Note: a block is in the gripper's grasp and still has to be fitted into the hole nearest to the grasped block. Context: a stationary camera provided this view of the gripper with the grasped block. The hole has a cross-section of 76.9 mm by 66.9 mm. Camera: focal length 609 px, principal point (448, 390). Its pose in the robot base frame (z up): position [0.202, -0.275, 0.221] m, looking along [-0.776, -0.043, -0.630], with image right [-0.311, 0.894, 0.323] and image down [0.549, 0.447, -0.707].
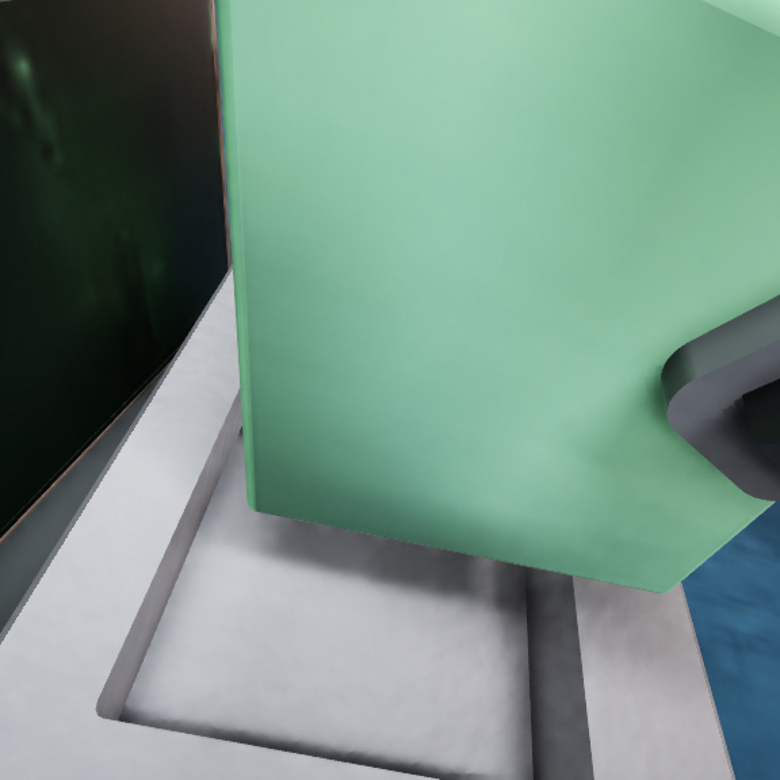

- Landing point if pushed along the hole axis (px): (439, 449)
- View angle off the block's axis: 46 deg
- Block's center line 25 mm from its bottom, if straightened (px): (532, 258)

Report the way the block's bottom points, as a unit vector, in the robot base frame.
[-0.12, 0.07, -0.99]

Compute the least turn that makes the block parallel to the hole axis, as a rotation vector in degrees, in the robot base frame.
[-4, -7, 0]
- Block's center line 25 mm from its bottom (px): (517, 262)
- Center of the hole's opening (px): (395, 518)

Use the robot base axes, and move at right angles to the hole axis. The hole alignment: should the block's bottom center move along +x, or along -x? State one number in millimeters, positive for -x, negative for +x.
-20.0

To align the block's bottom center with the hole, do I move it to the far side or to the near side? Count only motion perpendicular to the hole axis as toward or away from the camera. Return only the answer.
Near side
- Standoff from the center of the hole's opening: 19.9 mm
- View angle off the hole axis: 38 deg
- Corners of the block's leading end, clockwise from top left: (345, 229), (614, 294), (667, 598), (238, 516)
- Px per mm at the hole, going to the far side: 4.7
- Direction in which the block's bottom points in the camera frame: [-0.22, 0.66, 0.71]

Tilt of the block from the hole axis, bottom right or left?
Right

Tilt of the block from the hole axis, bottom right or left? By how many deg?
4 deg right

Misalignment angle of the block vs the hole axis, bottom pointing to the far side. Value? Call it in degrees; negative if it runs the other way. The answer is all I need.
7

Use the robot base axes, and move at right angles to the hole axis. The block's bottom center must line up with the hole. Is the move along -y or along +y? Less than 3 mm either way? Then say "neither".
neither
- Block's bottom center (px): (474, 377)
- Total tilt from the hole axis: 8 deg
